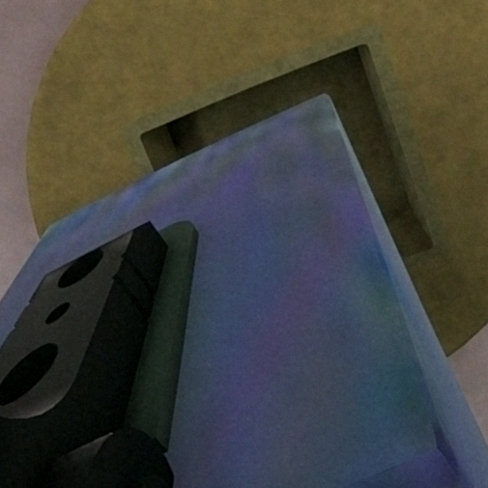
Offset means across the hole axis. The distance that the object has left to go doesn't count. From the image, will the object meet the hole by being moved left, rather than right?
No
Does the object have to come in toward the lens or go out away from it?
in
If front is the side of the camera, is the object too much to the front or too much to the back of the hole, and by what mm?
Too much to the back, 7 mm.
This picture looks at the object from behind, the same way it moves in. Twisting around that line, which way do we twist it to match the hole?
Clockwise.
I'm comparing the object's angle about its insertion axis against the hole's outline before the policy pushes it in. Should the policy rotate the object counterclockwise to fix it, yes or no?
No.
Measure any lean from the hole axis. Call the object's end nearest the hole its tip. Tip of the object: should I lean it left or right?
Right.
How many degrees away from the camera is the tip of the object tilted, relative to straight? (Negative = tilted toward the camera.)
-5°
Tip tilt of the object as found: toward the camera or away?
As found, the tip is tilted 5° toward the camera.
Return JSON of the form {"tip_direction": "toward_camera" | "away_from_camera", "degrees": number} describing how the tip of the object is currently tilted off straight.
{"tip_direction": "toward_camera", "degrees": 5}
